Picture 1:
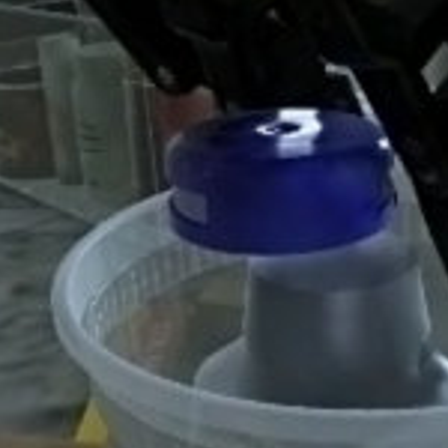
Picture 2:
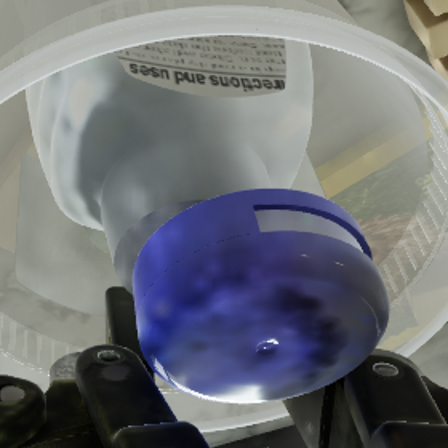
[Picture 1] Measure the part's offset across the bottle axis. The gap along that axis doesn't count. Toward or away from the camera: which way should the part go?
Toward the camera
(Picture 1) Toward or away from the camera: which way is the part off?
Away from the camera
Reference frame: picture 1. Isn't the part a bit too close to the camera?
No
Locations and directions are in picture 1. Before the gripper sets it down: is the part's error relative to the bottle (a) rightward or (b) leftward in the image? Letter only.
b
